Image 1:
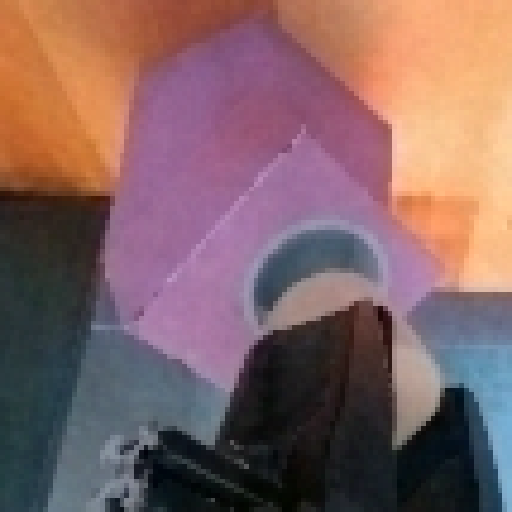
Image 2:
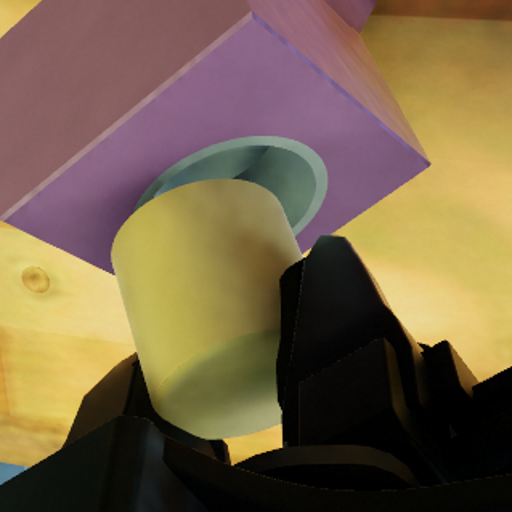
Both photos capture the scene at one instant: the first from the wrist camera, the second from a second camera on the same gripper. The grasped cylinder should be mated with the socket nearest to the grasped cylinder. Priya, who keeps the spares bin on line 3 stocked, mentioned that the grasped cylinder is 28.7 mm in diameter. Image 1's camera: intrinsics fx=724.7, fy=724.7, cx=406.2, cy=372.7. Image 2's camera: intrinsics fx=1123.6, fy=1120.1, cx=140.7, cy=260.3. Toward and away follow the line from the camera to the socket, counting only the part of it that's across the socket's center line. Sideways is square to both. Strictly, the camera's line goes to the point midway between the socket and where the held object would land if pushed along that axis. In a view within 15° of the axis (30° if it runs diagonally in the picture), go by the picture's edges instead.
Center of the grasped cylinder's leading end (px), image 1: (327, 328)
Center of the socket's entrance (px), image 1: (319, 291)
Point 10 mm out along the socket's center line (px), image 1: (334, 313)
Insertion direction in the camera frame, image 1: [-0.42, -0.54, 0.73]
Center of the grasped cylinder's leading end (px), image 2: (198, 240)
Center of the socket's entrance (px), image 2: (229, 209)
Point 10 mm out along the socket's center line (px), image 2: (248, 255)
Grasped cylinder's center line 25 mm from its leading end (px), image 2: (242, 368)
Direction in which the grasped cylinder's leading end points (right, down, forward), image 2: [-0.23, -0.77, 0.60]
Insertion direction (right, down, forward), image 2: [-0.25, -0.77, 0.58]
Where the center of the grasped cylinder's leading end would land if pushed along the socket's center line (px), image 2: (189, 216)
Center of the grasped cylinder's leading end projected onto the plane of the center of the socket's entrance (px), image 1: (320, 317)
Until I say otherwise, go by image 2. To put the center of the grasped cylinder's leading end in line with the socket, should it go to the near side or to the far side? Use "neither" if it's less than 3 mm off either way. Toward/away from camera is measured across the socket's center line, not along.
neither
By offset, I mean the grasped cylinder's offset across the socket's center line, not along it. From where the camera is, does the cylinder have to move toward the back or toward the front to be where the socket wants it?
back
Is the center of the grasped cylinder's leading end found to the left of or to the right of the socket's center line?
Left
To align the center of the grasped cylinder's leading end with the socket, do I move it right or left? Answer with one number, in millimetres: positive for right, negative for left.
6.6
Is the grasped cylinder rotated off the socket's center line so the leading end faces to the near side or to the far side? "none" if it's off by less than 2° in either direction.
none
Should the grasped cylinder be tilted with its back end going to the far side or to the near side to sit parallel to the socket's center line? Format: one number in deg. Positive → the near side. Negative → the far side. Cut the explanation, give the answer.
-1.3
